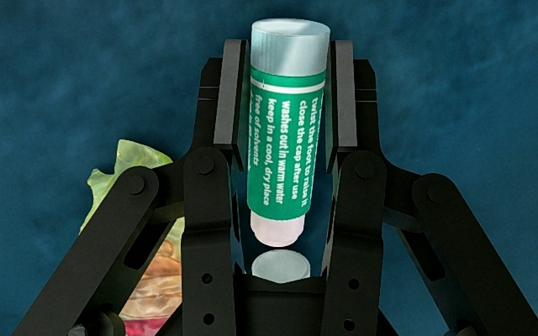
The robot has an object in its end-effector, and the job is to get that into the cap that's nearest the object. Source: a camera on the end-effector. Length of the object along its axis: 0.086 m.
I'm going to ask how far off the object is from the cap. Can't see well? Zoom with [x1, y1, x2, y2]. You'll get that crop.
[120, 0, 450, 330]
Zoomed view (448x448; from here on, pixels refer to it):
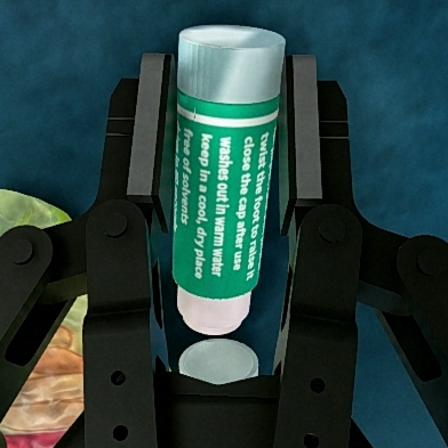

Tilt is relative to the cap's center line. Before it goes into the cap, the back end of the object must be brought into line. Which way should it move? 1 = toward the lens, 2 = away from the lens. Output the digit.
2

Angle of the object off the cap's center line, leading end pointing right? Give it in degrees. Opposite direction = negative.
-4

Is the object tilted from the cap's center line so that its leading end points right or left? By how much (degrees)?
4 deg left

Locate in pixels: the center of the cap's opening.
(218, 361)

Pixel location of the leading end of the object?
(212, 315)

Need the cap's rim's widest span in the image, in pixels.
68

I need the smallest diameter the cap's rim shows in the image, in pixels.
42

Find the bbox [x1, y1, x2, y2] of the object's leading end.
[182, 297, 242, 335]

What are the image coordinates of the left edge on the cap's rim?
(184, 361)

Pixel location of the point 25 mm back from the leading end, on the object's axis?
(217, 248)

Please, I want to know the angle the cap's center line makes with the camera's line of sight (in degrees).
53

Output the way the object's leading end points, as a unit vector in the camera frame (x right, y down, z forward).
[-0.05, 0.86, 0.50]

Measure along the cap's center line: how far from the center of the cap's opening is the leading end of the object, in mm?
19.2 mm

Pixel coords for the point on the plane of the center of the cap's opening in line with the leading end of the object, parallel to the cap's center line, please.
(213, 365)
